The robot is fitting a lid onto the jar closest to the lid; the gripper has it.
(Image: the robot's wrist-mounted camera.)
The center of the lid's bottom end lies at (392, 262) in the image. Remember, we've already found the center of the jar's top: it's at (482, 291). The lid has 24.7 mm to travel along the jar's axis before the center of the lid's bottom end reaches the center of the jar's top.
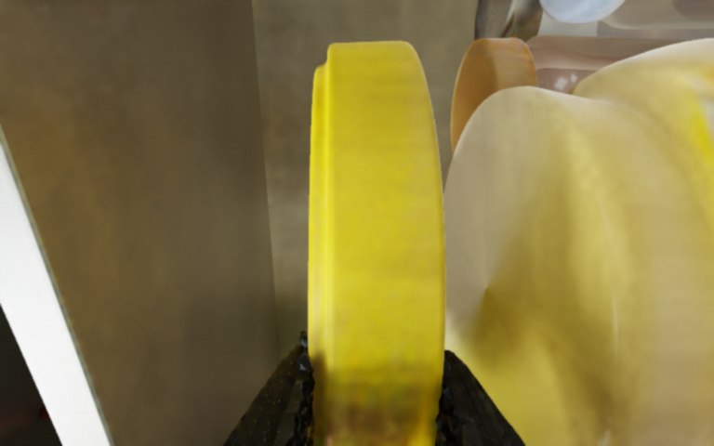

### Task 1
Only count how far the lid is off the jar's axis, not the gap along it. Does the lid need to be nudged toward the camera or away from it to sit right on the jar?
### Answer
Toward it
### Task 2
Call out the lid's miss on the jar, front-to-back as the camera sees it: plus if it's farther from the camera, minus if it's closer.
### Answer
+3.9 mm
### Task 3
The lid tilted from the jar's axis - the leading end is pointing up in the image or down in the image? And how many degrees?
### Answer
1° down
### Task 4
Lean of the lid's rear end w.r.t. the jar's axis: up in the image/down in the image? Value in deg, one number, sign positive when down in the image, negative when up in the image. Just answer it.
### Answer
-1
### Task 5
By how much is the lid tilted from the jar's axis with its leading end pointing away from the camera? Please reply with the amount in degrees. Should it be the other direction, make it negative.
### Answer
-1
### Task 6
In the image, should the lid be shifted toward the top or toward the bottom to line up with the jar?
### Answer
Toward the bottom
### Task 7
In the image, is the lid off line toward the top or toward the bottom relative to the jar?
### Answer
Toward the top
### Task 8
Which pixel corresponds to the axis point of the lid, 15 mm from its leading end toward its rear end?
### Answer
(340, 262)
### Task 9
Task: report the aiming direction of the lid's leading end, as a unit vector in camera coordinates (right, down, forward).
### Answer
[1.00, 0.00, 0.06]
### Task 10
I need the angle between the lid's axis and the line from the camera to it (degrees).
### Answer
82
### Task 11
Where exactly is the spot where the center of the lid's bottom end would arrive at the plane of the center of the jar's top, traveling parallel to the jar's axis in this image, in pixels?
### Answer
(475, 260)
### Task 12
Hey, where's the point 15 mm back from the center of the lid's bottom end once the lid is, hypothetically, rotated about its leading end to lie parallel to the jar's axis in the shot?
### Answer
(340, 263)
